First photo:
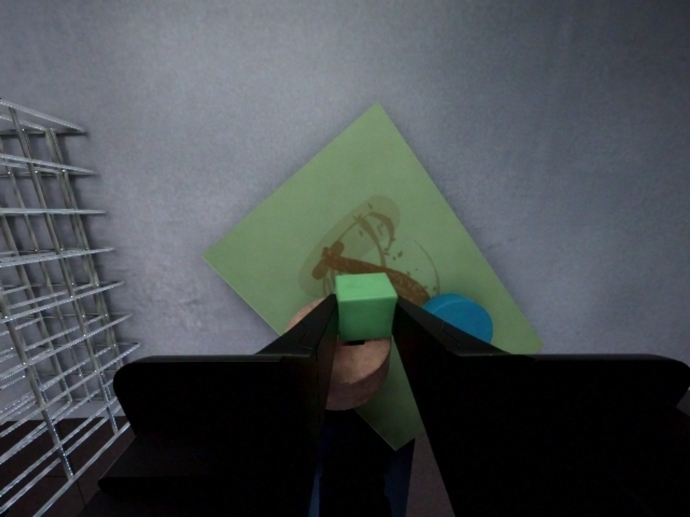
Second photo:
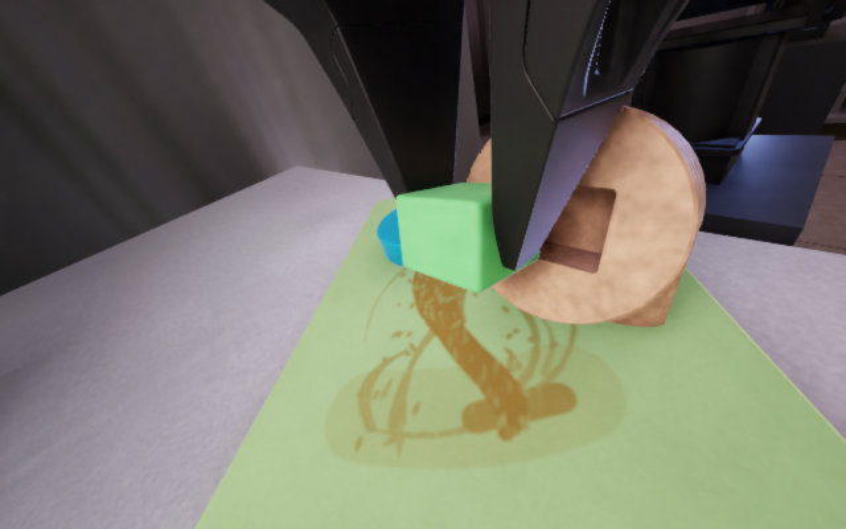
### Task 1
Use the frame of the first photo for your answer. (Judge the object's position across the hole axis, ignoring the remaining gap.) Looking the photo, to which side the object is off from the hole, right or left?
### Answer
Right
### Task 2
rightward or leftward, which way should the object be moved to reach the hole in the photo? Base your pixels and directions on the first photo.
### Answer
leftward
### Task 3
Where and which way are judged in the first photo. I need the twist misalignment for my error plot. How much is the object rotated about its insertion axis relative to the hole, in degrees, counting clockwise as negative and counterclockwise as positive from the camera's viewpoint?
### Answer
4°
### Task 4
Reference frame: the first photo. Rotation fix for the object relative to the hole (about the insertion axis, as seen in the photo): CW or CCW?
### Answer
CW
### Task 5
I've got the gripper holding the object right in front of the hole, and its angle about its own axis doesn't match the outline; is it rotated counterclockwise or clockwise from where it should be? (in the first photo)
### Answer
It's rotated 4° counterclockwise from where it should be.
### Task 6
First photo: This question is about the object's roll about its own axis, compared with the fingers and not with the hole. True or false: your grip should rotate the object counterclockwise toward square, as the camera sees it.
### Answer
False
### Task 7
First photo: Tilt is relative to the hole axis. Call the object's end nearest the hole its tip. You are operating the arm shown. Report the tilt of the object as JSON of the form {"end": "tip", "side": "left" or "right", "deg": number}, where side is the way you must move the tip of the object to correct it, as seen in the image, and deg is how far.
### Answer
{"end": "tip", "side": "right", "deg": 3}
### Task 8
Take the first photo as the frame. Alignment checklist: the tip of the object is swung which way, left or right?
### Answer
left
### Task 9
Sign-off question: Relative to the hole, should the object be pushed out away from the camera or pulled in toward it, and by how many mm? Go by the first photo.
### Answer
In toward the camera, 0.7 mm
